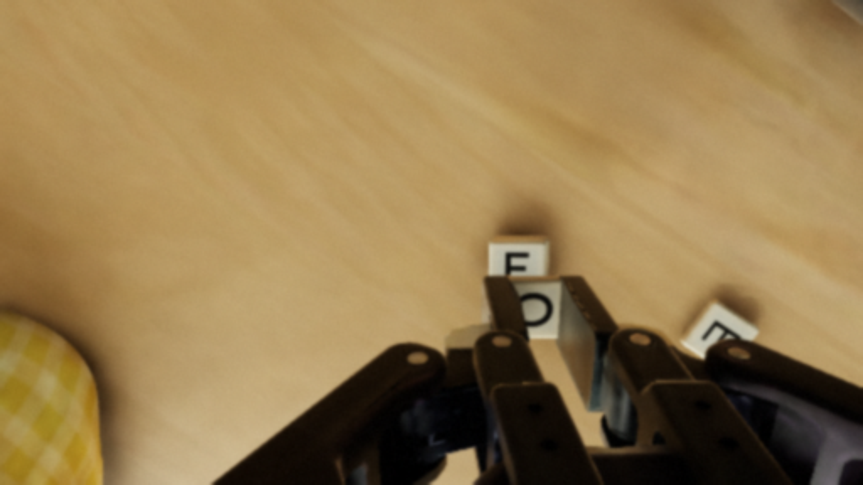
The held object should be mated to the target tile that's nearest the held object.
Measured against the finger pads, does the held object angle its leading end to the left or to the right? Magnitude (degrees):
Unclear from this view: probably between 7 deg left and 21 deg right. A closer look or another angle would help.

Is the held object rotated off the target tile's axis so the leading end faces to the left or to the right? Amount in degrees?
Hard to tell from this view: somewhere between 10 deg left and 20 deg right. A closer look or another angle would help.

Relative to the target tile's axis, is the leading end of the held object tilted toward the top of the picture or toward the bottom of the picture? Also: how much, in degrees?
Unclear from this view: probably between 16 deg up and 15 deg down. A closer look or another angle would help.

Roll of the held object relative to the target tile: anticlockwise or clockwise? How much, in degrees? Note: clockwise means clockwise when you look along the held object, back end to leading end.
0 deg

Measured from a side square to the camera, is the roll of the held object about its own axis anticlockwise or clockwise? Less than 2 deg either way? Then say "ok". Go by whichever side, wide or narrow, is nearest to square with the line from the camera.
Clockwise

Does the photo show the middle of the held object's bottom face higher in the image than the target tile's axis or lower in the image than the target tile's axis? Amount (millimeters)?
5.0 mm lower
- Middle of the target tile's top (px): (517, 269)
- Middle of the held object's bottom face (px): (530, 304)
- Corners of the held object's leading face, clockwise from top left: (499, 274), (564, 274), (559, 332), (496, 333)
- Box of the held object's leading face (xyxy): [496, 274, 564, 333]
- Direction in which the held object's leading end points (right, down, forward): [-0.02, -0.33, 0.94]
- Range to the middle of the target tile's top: 19.7 cm
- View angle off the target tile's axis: 13 deg
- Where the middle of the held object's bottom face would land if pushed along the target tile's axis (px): (522, 283)
